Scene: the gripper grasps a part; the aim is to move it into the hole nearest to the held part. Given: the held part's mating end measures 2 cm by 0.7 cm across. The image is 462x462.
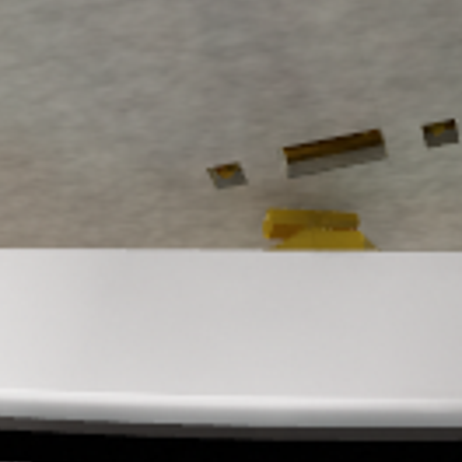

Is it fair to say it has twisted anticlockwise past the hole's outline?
No

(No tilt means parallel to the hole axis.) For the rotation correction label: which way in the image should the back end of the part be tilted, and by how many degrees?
Left, 6°

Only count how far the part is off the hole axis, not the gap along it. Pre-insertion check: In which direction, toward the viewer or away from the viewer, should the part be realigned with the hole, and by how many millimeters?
Toward the viewer, 11 mm

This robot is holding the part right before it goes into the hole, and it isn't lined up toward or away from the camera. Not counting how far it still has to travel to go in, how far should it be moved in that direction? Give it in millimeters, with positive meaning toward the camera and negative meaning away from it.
+11 mm

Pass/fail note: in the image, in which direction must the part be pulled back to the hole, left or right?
Right
